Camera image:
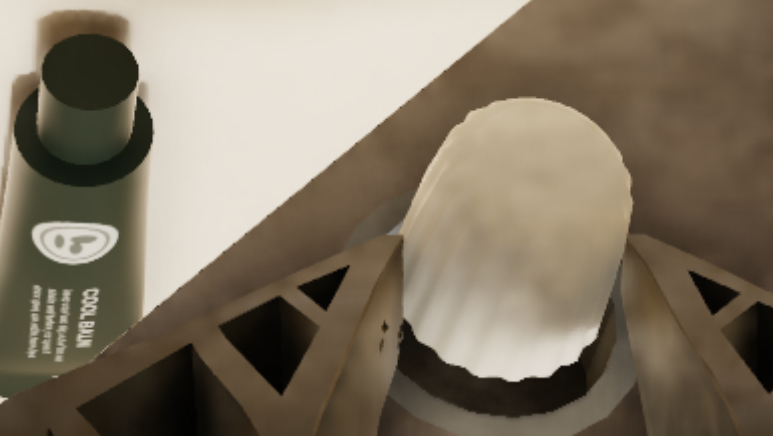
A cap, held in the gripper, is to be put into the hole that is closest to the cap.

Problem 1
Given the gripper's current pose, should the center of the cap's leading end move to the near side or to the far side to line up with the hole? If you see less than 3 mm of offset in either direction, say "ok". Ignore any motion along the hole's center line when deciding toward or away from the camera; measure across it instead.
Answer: ok

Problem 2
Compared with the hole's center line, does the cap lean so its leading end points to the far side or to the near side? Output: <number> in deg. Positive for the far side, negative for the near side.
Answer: 4

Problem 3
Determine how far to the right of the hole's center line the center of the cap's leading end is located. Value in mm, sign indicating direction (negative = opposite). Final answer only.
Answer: -0.1

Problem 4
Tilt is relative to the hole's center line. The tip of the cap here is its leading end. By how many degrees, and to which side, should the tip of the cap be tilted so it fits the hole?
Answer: 2° to the right

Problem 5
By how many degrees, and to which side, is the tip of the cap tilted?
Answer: 2° to the left

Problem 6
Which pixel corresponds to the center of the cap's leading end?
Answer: (497, 281)

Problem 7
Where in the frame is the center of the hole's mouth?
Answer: (490, 304)

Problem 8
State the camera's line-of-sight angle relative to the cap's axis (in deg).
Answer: 36 degrees

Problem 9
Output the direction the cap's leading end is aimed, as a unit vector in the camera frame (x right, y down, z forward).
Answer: [-0.18, 0.73, 0.66]

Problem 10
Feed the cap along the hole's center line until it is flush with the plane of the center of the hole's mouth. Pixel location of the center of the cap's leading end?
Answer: (488, 309)
